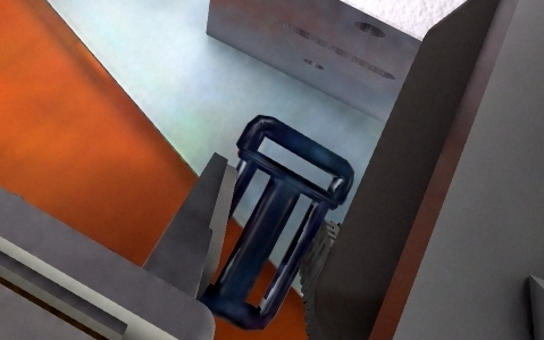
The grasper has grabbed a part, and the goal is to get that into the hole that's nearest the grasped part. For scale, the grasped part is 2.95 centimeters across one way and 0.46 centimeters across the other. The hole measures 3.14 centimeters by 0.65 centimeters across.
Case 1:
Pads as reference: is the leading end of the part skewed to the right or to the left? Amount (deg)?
0 deg
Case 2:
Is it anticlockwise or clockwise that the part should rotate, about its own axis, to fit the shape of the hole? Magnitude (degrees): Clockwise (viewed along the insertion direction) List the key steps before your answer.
Across its leading end, its midline runs from [260, 109] to [356, 166]
Matched to the hole, that would run from [258, 109] to [360, 167]
So it's rolled about 11° clockwise
Final answer: Anticlockwise, 11 deg
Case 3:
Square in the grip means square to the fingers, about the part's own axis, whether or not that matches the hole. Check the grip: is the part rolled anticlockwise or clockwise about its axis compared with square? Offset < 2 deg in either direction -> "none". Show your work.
Across its leading end, its midline runs from [260, 109] to [356, 166]
Square in the fingers, that would run from [258, 109] to [360, 167]
So it's rolled about 12° clockwise
Final answer: Clockwise
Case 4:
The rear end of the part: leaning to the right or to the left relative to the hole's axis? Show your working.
Leading end at [309, 138]
30 mm back along its center line: [247, 257]
If it were straight, that would be at [253, 261]
The difference has a component of 7.3 px to the left
At about 4.54 px/mm, that's 7.3 / 4.54 = 1.6 mm
Its rear end leans asin(1.6 / 30) = 3° that way, so its leading end points to the right
Final answer: Left
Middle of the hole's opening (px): [336, 50]
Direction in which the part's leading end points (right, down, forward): [0.49, -0.85, 0.19]
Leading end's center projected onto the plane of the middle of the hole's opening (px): [347, 54]
